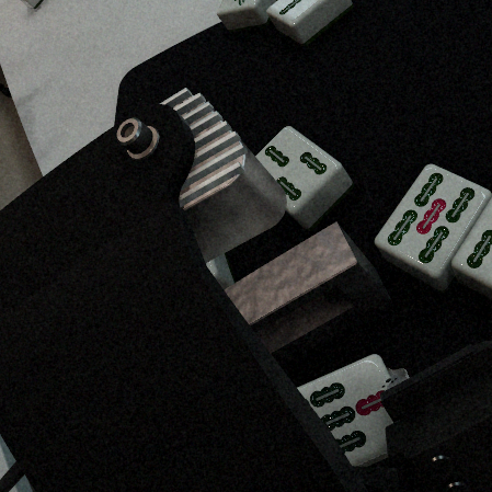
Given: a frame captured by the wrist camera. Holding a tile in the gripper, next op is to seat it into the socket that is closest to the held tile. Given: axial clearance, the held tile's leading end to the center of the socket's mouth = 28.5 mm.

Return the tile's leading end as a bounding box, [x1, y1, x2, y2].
[261, 350, 381, 412]
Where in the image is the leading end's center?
(324, 383)
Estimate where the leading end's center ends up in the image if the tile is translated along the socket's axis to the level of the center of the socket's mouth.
(296, 318)
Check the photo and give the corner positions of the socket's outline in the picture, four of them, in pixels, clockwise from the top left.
(235, 344), (336, 285), (357, 304), (264, 356)
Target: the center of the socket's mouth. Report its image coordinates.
(297, 324)
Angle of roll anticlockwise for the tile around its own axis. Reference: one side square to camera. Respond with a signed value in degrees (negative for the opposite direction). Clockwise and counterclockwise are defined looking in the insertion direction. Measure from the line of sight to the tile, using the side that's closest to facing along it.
4
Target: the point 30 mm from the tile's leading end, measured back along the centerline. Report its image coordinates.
(356, 458)
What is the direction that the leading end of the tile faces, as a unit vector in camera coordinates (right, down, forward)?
[-0.38, -0.81, 0.44]
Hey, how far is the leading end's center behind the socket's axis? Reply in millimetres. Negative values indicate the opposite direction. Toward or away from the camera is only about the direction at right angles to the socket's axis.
-5.5
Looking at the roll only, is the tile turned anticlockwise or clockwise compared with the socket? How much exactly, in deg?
Clockwise, 13°
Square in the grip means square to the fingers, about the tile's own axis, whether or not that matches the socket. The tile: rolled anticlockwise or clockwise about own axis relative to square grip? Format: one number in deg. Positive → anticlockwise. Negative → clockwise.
-12
